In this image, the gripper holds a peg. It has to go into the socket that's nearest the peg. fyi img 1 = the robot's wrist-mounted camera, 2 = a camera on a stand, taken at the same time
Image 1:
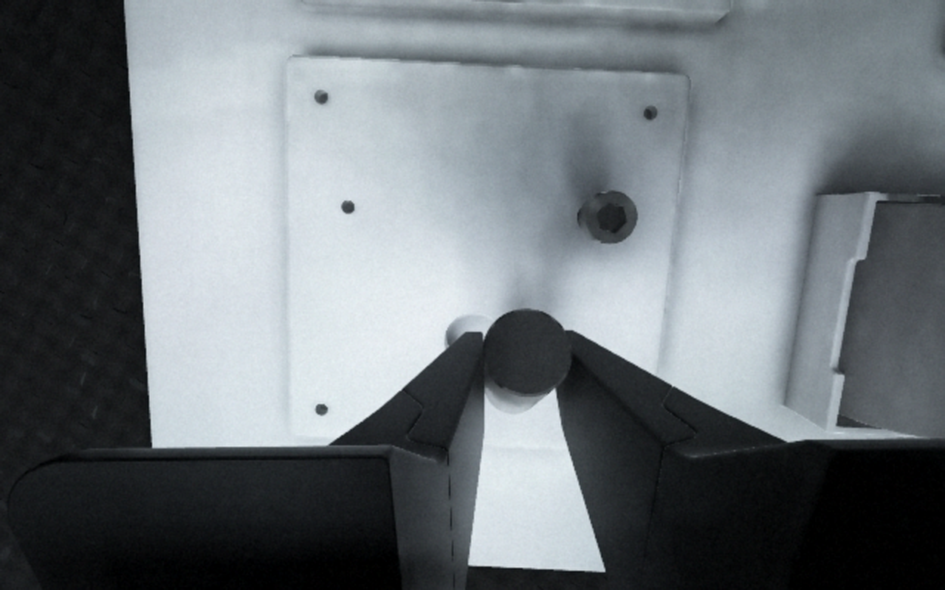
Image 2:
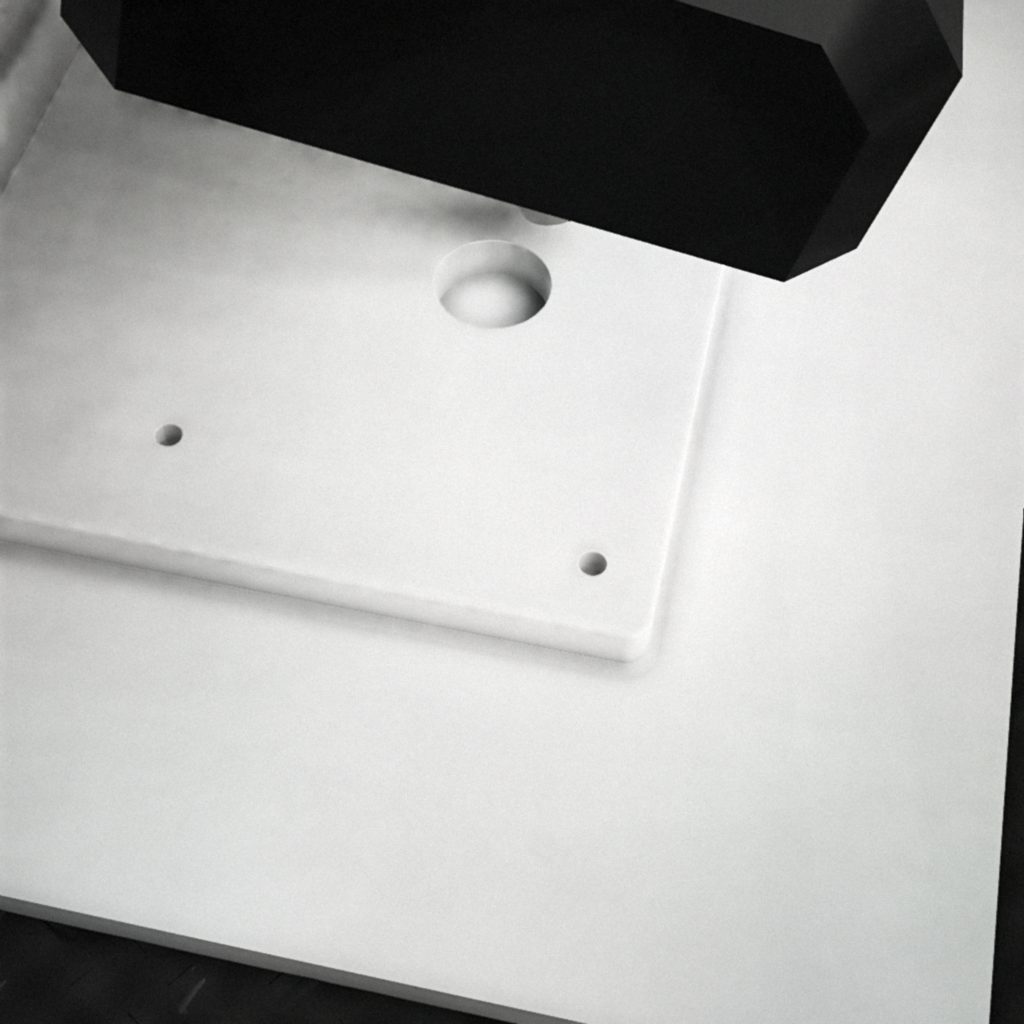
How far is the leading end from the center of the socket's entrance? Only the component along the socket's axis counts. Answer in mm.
11 mm

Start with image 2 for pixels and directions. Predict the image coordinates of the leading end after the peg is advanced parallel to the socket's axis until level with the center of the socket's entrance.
(566, 238)

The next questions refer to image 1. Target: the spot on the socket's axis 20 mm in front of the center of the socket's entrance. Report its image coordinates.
(473, 361)

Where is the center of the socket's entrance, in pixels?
(473, 341)

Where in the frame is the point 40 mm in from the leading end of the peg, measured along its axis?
(523, 359)

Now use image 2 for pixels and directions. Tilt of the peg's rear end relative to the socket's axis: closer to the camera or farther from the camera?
farther

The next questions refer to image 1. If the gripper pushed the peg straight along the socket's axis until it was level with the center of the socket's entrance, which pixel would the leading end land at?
(509, 371)

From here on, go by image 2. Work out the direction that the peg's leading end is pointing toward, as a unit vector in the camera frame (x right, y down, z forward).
[0.43, 0.56, 0.71]

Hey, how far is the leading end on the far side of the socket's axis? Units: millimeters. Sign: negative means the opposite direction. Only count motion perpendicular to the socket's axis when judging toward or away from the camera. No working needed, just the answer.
9

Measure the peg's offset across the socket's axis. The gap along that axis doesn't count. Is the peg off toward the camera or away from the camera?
away from the camera

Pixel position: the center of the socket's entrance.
(492, 282)

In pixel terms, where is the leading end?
(569, 186)

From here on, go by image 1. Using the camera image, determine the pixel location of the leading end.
(512, 384)
